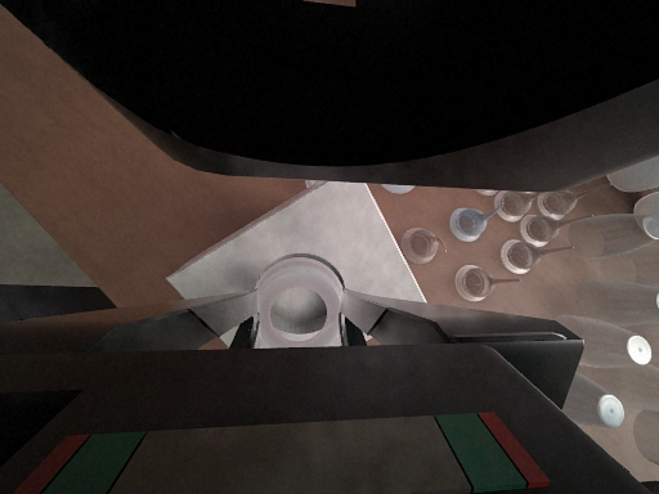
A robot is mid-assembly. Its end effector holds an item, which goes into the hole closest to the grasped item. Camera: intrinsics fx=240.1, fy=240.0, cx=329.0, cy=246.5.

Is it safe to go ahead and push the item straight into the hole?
No. Swing the item's tail end 13° away from the viewer, pivoting on its leading end. Then push it straight in.
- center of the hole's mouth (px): [300, 295]
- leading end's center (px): [299, 301]
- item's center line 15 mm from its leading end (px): [299, 312]
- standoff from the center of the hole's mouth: 6.0 mm
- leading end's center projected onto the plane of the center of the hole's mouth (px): [300, 295]
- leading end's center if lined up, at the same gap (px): [300, 301]
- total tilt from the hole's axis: 13°
